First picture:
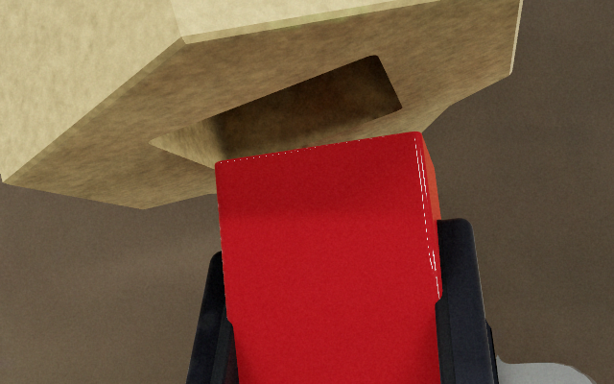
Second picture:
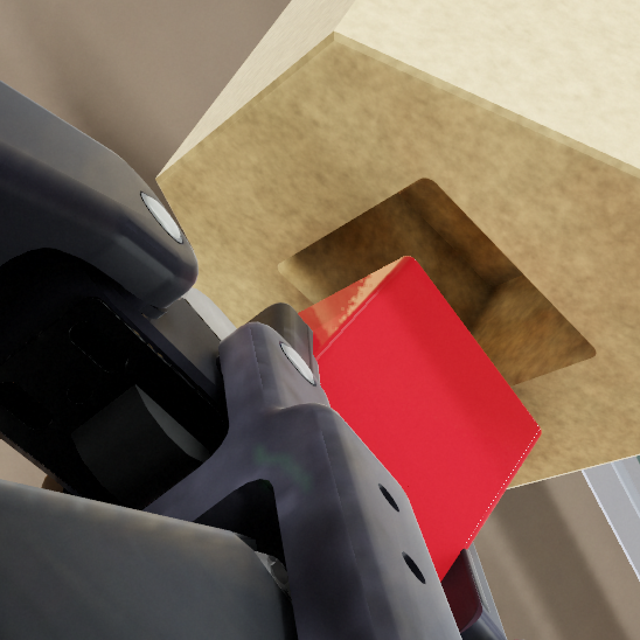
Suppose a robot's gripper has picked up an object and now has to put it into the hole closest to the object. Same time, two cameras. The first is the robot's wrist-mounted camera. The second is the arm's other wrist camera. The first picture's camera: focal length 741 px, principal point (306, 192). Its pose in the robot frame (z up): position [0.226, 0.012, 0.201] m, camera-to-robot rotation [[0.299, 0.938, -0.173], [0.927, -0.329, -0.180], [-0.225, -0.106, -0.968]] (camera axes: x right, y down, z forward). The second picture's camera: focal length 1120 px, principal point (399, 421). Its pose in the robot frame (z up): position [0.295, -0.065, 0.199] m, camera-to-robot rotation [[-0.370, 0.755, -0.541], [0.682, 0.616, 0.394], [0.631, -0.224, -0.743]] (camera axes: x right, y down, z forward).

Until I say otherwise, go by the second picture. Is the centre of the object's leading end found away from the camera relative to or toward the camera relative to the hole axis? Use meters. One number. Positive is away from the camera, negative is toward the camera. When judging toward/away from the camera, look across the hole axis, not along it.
+0.0071

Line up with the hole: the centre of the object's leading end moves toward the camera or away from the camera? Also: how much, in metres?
toward, 0.0071 m

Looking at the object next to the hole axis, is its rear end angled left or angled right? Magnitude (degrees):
left, 9.4 degrees

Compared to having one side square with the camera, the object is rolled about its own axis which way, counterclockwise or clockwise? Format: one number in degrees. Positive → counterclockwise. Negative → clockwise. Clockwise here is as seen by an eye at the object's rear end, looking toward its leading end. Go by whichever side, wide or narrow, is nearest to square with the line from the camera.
-19.5

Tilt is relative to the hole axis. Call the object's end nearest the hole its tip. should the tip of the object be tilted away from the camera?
no

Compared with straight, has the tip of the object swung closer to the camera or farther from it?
farther

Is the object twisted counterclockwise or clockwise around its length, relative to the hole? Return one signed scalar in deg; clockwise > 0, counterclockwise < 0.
+0.5

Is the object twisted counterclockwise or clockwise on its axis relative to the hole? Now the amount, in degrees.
clockwise, 0.5 degrees
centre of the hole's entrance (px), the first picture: (288, 123)
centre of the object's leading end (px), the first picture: (333, 164)
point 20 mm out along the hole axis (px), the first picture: (326, 240)
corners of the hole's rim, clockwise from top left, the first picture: (144, 142), (376, 52), (403, 108), (226, 173)
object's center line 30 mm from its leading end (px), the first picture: (353, 345)
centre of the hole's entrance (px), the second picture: (430, 309)
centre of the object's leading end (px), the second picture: (404, 376)
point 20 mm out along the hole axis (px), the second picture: (377, 413)
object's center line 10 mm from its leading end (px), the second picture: (370, 418)
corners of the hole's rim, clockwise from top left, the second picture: (273, 266), (427, 174), (600, 354), (433, 413)
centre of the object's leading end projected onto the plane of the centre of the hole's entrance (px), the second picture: (423, 338)
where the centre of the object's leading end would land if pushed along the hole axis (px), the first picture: (319, 122)
